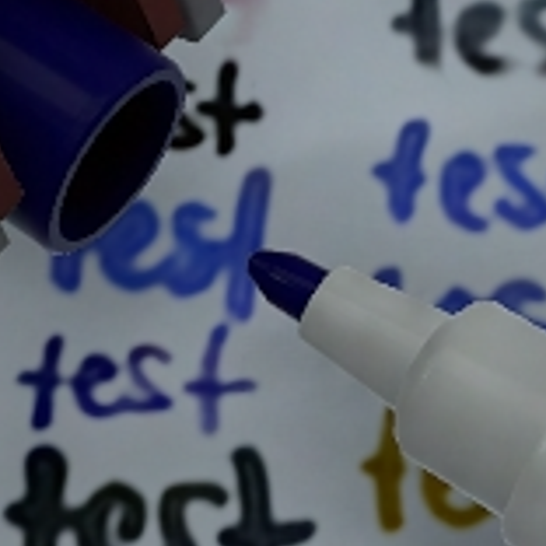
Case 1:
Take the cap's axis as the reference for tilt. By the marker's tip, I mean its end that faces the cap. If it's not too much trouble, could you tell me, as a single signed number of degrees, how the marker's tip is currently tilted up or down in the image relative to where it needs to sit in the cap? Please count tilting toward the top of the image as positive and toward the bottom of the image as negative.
-3°
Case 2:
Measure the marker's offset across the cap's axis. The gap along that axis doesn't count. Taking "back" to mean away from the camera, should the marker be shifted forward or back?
forward
